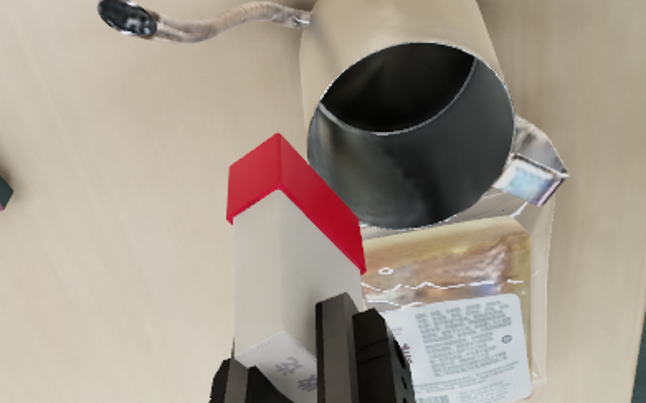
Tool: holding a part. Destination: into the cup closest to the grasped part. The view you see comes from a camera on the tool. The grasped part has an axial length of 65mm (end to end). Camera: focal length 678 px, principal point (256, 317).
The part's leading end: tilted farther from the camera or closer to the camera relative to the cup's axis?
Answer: closer

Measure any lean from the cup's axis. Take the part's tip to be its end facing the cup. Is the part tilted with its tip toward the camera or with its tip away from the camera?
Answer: It's tilted 8° with its tip toward the camera.

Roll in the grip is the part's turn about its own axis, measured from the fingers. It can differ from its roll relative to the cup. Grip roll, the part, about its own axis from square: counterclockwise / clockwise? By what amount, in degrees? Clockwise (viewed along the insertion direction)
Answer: counterclockwise, 11 deg

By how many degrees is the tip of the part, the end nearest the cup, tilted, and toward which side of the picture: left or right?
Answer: 3° to the left

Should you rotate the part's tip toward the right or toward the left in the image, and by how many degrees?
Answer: Toward the right, 3°

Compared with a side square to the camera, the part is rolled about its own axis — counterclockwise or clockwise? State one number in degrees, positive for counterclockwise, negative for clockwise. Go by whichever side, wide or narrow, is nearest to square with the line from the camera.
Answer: 34

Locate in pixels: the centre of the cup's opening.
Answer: (408, 144)

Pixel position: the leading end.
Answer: (296, 194)

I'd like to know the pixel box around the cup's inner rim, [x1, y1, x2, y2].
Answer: [308, 44, 513, 227]

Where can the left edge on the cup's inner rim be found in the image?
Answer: (309, 155)

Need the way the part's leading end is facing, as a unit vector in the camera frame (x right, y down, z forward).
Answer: [0.00, -0.74, 0.67]

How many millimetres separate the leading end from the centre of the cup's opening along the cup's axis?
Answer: 30.1 mm

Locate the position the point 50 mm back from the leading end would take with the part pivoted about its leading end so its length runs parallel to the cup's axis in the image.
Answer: (289, 309)

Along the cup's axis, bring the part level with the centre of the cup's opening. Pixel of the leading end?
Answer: (298, 144)

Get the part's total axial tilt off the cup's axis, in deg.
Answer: 8 deg
